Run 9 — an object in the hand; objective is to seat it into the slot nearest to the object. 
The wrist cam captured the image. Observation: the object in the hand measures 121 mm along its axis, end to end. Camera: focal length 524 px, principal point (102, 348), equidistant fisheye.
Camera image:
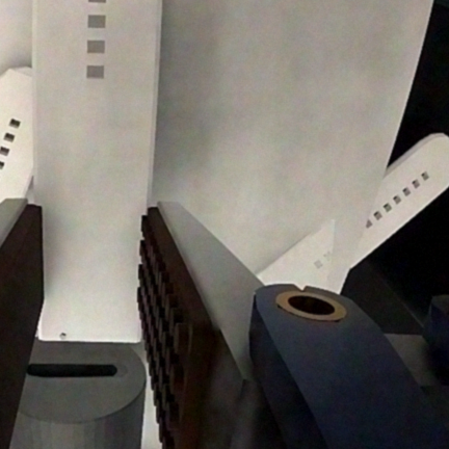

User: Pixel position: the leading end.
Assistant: (89, 339)
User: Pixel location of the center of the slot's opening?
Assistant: (71, 370)
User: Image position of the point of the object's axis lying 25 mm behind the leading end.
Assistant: (91, 230)
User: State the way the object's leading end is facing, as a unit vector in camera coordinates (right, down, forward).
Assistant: [-0.03, 0.82, 0.57]
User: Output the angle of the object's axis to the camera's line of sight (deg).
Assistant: 56.3°
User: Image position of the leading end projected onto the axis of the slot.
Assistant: (69, 315)
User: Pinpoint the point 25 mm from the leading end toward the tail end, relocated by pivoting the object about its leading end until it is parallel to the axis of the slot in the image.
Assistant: (89, 229)
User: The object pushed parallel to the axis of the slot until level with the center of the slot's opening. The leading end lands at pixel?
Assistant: (89, 396)
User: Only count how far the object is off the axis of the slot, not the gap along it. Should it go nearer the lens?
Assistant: No
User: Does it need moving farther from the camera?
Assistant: Yes.
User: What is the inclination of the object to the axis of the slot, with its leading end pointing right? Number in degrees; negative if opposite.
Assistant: -0.9
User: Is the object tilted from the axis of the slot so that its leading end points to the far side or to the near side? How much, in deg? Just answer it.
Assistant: far side, 0.2°
